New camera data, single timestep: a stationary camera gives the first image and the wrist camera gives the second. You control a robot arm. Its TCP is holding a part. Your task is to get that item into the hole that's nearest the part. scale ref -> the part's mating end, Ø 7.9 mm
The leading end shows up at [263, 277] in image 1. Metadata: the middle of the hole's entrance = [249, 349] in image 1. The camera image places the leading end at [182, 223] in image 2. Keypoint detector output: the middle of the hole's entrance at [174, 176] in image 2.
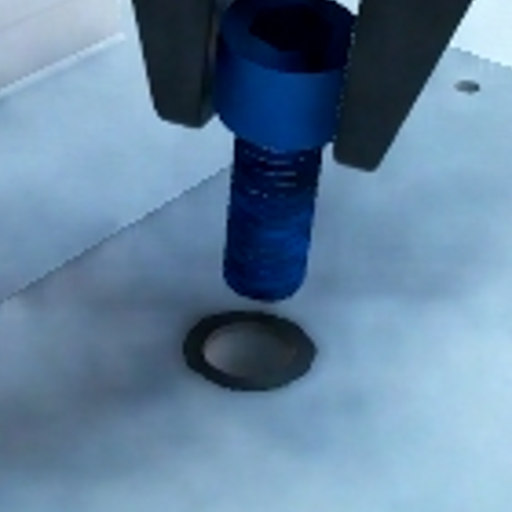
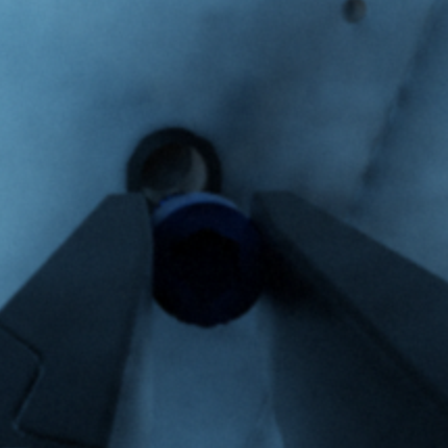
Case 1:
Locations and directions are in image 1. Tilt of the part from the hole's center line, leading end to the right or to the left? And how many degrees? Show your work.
Leading end at [263, 277]
20 mm back along its center line: [283, 106]
If it were straight, that would be at [268, 84]
The difference has a component of 15.1 px to the right
At about 11.58 px/mm, that's 15.1 / 11.58 = 1.3 mm
Its tail end leans asin(1.3 / 20) = 4° that way, so its leading end points to the left
Answer: Left, 4 deg

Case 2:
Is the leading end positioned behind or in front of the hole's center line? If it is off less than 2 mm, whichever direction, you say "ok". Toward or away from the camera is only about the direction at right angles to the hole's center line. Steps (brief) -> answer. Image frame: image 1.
Image 1: leading end at [263, 277], hole at [249, 349]
Image 2: leading end at [182, 223], hole at [174, 176]
Let g be the gap along the axis, d the offset away from image 1's camera, and s the offset to the right in image 1
s ≈ 1.2 mm
In image 1 it looks 6.9 mm out along the axis: 0.8 g + 0.59 d = 6.9
In image 2 it looks 5.1 mm out along the axis: 0.3 g + 0.88 d - 0.36 s = 5.1
Solving: g = 5.3 mm, d = 4.5 mm
Answer: Behind

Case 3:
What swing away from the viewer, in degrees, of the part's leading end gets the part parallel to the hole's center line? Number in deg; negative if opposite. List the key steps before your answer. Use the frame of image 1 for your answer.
Leading end at [263, 277]
20 mm back along its center line: [283, 106]
If it were straight, that would be at [268, 84]
The difference has a component of 17.6 px toward the viewer
At about 5.41 px/mm, that's 17.6 / 5.41 = 3.3 mm
Its tail end leans asin(3.3 / 20) = 9° that way, so its leading end points away from the viewer
Answer: -9
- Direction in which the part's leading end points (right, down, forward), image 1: [-0.13, 0.63, 0.76]
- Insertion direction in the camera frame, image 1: [-0.06, 0.75, 0.66]
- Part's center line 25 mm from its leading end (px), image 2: [203, 259]
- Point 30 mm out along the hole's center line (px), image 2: [229, 247]
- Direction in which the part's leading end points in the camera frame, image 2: [0.01, 0.04, 1.00]
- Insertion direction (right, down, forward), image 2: [-0.10, -0.10, 0.99]
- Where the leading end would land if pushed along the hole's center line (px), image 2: [174, 211]
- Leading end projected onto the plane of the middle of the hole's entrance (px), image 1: [262, 322]
